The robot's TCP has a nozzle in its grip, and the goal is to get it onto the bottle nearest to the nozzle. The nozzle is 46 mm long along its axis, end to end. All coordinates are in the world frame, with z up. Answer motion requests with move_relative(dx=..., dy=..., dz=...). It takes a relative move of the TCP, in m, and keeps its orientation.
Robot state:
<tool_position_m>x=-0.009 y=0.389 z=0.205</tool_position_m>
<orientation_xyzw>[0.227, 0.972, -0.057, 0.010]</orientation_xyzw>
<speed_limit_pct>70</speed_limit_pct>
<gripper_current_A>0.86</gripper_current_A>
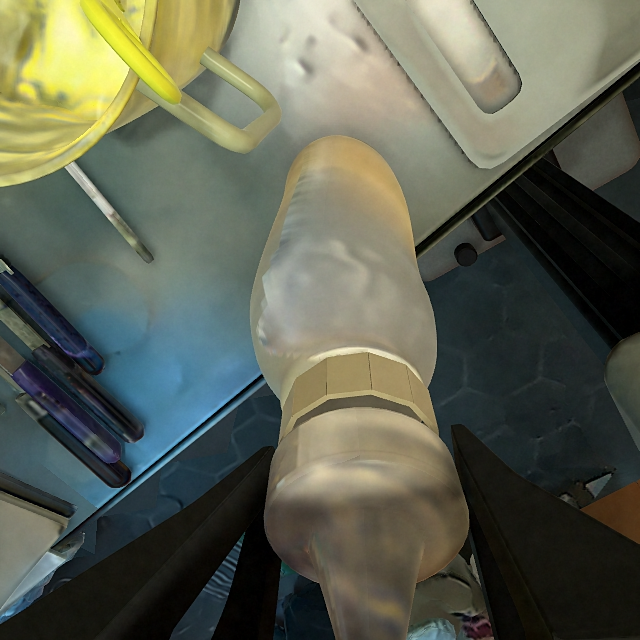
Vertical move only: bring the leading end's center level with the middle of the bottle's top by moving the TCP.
move_relative(dx=0.000, dy=0.000, dz=-0.002)
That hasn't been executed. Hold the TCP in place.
move_relative(dx=0.000, dy=0.000, dz=0.000)
